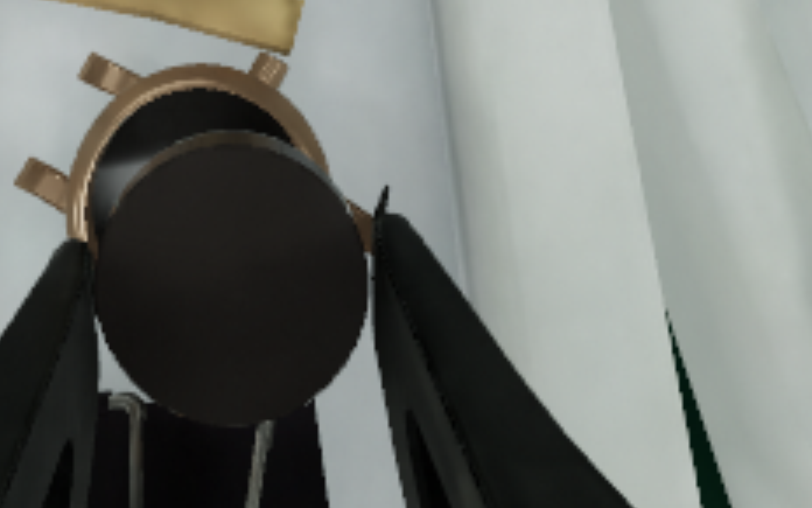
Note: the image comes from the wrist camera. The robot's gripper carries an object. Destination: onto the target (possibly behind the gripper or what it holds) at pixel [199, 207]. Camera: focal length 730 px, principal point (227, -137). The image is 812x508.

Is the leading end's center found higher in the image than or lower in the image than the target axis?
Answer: lower
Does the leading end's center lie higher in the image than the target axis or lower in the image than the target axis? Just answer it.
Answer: lower
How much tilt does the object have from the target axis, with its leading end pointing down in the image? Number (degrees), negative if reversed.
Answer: -14
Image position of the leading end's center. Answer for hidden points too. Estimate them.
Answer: (231, 257)
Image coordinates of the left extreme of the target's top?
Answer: (67, 207)
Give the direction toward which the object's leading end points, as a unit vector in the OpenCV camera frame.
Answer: [0.01, 0.04, 1.00]
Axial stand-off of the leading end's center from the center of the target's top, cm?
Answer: Unclear when looking along the axis: about 0.30 to 1.60 cm. A side view would settle it.
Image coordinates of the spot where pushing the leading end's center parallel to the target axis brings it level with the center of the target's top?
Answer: (230, 240)
